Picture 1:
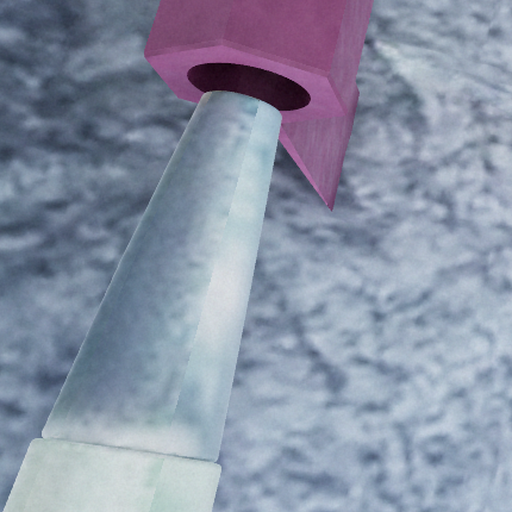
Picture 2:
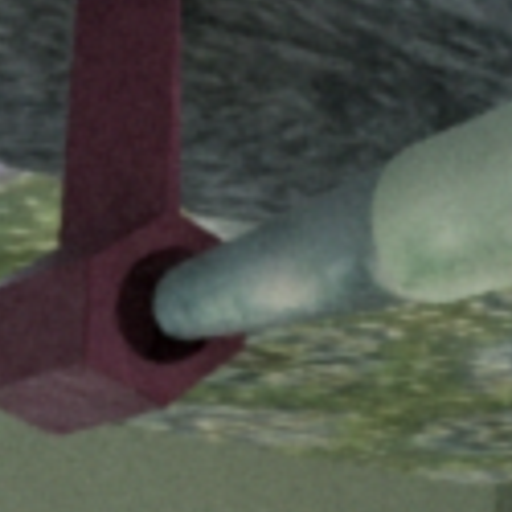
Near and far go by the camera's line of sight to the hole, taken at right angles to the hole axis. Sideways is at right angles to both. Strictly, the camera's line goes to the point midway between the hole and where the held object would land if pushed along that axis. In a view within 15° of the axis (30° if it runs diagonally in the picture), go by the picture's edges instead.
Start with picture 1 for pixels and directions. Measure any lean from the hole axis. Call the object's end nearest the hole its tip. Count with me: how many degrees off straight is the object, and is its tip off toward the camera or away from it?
2 degrees, toward the camera.

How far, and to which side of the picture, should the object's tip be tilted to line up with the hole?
4° to the left

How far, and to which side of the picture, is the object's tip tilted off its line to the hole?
4° to the right
